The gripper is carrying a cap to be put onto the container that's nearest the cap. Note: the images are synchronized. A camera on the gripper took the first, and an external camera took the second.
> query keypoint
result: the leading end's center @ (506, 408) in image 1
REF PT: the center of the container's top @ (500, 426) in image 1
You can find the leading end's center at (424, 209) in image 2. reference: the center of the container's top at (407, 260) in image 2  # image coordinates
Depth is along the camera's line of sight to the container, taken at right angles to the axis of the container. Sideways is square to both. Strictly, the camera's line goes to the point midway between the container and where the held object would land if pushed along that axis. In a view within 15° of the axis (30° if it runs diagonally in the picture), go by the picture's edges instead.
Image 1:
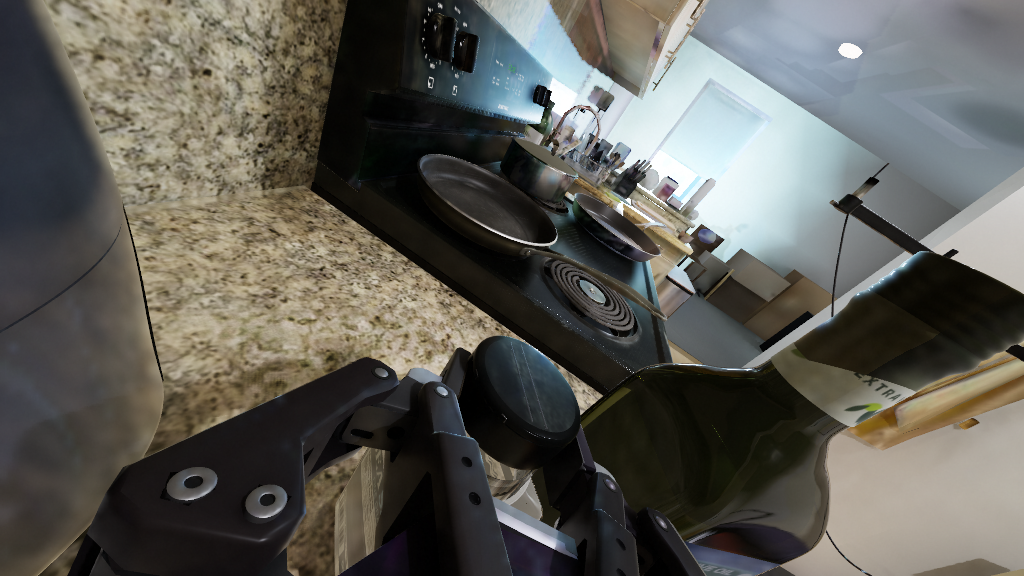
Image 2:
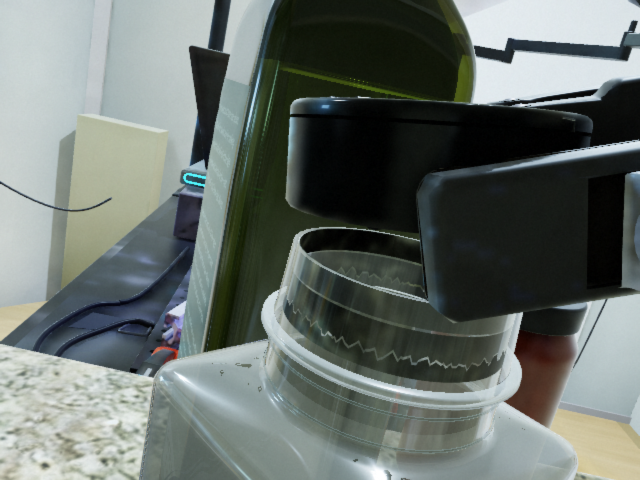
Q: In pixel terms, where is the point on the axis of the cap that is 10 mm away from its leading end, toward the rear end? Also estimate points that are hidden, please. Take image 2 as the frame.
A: (429, 158)
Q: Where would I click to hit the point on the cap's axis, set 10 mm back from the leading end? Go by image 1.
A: (518, 395)
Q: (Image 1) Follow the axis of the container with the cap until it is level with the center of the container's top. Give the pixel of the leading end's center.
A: (494, 422)
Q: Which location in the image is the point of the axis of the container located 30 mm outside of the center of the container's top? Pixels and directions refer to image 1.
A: (533, 390)
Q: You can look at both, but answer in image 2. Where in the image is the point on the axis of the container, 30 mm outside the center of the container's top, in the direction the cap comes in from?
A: (446, 116)
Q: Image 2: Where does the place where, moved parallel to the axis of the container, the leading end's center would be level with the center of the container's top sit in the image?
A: (409, 264)
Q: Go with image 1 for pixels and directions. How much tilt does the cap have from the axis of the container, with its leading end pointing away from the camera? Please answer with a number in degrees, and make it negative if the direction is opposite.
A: -9
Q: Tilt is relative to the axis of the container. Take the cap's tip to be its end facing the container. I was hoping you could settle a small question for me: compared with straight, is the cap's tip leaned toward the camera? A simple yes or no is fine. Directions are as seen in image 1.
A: Yes
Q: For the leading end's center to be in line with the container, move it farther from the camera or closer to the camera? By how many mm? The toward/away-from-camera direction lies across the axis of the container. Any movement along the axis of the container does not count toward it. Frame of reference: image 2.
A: 3.4 mm farther
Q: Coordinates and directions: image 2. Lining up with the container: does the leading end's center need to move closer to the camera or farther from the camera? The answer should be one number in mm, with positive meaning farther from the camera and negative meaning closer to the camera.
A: +3.4
